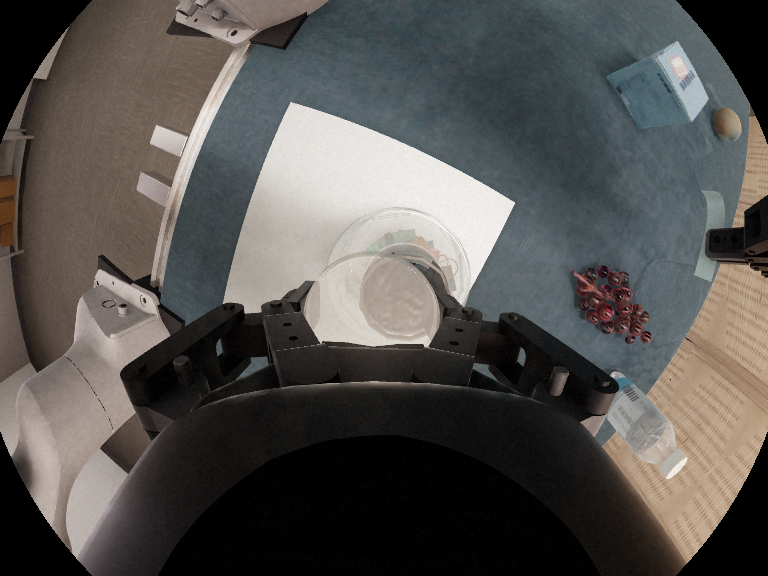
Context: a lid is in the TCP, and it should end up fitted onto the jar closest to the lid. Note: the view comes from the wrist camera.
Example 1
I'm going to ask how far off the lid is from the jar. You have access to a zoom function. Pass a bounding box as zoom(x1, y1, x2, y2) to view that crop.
zoom(260, 160, 520, 420)
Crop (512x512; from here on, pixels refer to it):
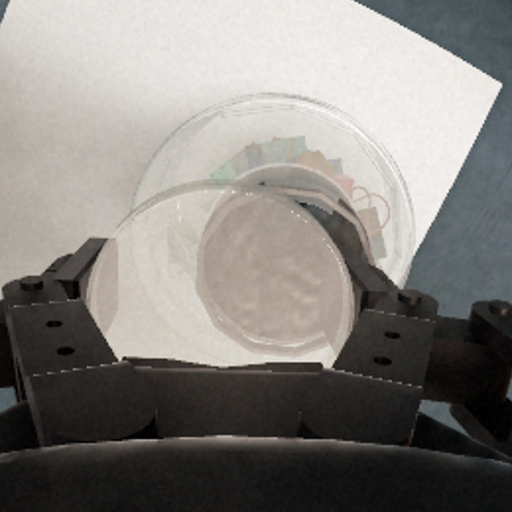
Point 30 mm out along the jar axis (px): (287, 320)
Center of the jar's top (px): (285, 277)
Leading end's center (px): (219, 307)

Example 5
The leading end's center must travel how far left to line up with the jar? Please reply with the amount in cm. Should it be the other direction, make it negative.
-1.6

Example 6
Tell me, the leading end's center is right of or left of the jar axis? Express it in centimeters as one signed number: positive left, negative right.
1.6
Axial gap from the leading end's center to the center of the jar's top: 3.4 cm
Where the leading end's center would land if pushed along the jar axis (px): (231, 260)

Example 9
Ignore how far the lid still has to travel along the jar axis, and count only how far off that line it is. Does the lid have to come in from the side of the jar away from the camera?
No
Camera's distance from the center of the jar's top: 15.9 cm

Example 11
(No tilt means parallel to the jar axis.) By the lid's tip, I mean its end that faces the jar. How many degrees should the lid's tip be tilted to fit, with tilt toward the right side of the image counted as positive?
5°

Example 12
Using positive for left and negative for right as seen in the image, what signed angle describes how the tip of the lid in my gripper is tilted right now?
5°
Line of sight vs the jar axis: 20 degrees
